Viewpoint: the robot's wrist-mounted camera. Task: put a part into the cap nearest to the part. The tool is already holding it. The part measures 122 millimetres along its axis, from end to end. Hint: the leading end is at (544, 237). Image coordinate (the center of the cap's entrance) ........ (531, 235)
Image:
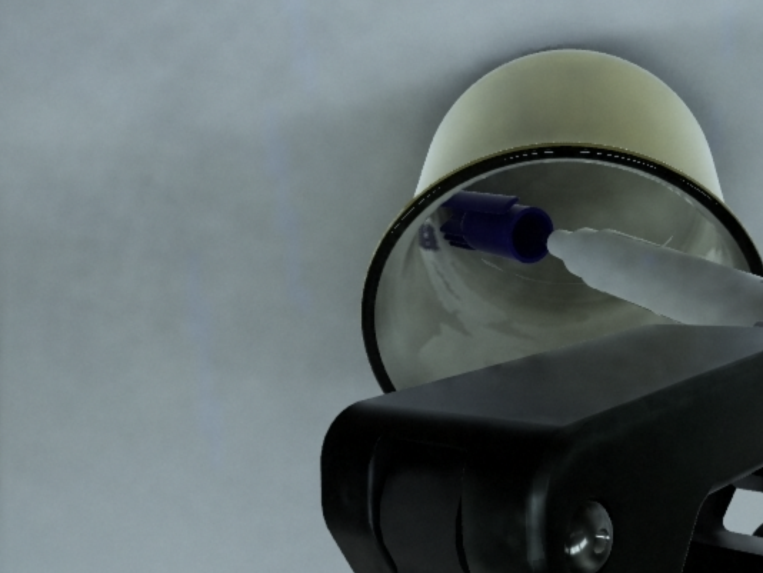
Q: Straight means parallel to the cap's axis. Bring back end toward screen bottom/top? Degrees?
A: Toward screen top, 5°

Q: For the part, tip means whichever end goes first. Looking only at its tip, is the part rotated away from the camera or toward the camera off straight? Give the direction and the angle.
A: Away from the camera, 4°

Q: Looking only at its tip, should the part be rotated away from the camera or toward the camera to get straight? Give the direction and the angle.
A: Toward the camera, 4°
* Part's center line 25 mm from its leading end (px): (595, 256)
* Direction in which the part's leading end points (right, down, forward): [-0.52, -0.17, 0.84]
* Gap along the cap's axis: 5.4 mm
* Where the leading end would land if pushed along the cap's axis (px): (532, 235)
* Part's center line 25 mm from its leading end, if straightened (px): (603, 248)
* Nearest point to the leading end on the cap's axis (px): (543, 237)
